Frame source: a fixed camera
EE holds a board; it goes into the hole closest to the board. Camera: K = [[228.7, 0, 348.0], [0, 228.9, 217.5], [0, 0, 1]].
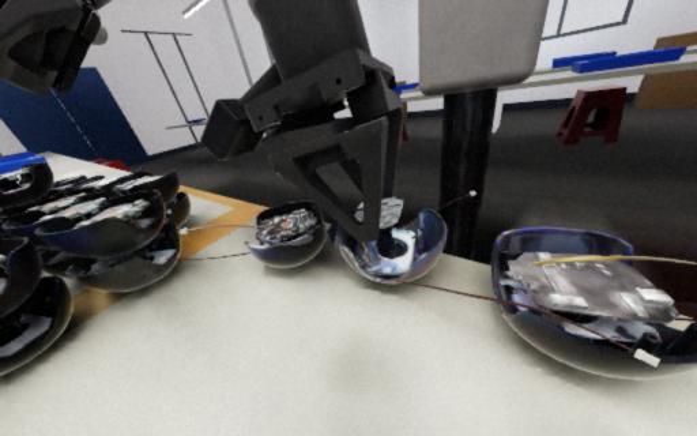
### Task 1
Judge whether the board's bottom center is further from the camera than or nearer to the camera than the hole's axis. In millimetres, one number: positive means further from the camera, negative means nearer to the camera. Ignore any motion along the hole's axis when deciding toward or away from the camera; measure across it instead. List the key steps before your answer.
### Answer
Bottom at x=386, y=247, hole at x=391, y=248
Gap along the axis ≈ 5.2 mm
Pushed straight in, it lands at x=387, y=252
Its miss has a component of 3.1 px nearer to the camera
Scale that way ≈ 0.75 px/mm
Offset = 3.1 / 0.75 = 4.1 mm
Answer: -4.1
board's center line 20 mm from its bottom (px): x=380, y=226
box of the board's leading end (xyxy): [377, 241, 396, 253]
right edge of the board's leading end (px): x=396, y=245
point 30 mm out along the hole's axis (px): x=388, y=218
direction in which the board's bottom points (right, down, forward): [0.29, 0.87, 0.39]
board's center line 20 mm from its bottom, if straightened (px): x=384, y=227
